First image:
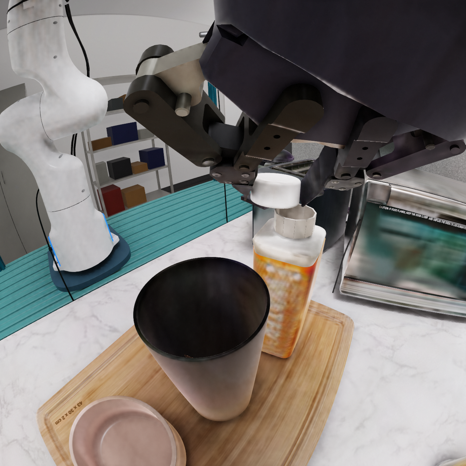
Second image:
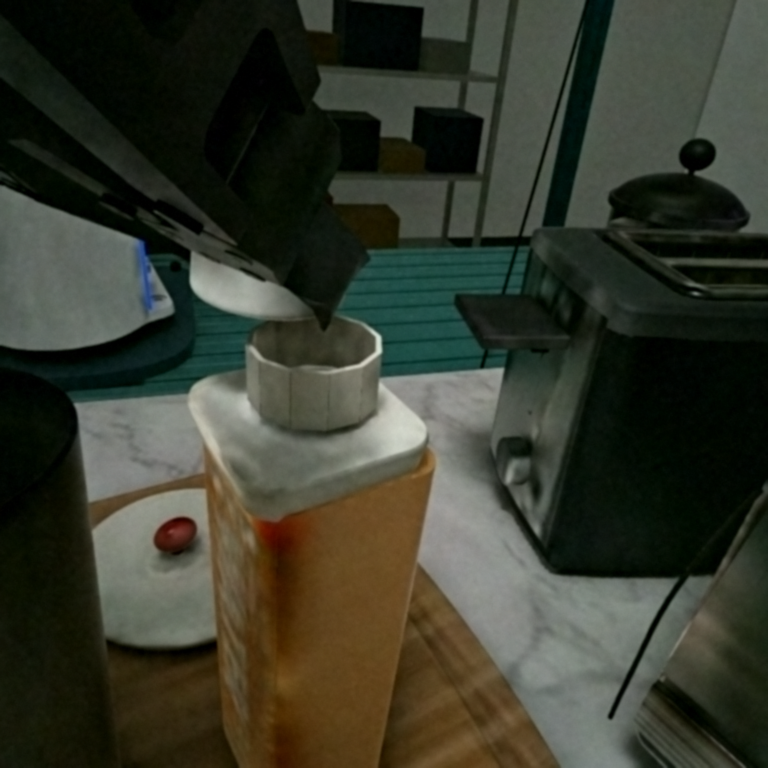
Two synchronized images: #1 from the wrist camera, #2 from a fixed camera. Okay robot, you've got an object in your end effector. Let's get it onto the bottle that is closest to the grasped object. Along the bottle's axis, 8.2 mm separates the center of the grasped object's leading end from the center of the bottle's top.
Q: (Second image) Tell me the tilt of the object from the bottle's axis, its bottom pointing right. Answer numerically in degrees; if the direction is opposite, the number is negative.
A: -5.2
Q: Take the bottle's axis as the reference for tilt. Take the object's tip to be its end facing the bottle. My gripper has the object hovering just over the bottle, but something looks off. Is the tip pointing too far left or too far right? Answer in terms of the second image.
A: Too far left.
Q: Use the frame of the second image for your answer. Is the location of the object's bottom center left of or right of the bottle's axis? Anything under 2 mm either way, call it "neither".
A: Left
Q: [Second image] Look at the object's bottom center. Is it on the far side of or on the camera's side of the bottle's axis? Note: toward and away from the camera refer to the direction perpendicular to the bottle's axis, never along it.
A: Far side
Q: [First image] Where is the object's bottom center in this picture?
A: (274, 200)
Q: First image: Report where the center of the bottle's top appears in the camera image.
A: (295, 211)
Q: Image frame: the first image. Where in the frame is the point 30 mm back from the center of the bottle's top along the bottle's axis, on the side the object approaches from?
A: (298, 177)
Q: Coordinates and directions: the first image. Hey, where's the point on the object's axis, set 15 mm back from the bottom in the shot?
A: (276, 183)
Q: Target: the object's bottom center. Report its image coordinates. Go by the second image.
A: (269, 291)
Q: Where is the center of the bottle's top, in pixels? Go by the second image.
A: (315, 340)
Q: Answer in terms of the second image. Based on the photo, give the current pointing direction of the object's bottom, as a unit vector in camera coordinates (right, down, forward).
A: [-0.16, 0.87, 0.47]
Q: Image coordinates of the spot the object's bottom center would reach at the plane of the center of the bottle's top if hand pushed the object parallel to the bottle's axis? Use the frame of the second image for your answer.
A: (269, 317)
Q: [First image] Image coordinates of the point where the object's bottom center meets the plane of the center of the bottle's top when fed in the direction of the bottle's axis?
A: (274, 209)
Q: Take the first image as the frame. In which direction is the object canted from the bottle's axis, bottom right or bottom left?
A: Left
